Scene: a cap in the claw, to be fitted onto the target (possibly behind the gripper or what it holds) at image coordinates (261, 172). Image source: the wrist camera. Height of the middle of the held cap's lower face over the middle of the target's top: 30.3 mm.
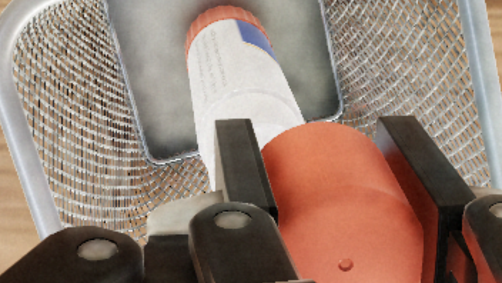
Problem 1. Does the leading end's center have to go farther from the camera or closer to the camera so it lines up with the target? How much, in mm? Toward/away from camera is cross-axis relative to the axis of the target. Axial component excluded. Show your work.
Leading end at (317, 189), target at (261, 172)
Gap along the axis ≈ 30.3 mm
Pushed straight on, it lands at (292, 127)
Its miss has a component of 33.0 px closer to the camera
Scale that way ≈ 4.27 px/mm
Offset = 33.0 / 4.27 = 7.7 mm
=> 7.7 mm farther

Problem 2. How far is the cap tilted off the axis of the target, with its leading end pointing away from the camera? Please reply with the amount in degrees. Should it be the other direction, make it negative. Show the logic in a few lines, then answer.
Leading end at (317, 189)
20 mm back along its center line: (338, 245)
If it were straight, that would be at (339, 242)
The difference has a component of 2.6 px farther from the camera
At about 5.5 px/mm, that's 2.6 / 5.5 = 0.5 mm
Its tail end leans asin(0.5 / 20) = 1° that way, so its leading end points closer to the camera
=> -1

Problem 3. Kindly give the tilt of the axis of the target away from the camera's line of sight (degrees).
25

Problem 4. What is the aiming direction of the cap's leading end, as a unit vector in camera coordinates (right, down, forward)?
[-0.04, -0.31, 0.95]

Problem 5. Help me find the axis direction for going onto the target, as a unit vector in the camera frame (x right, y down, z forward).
[-0.04, -0.28, 0.96]
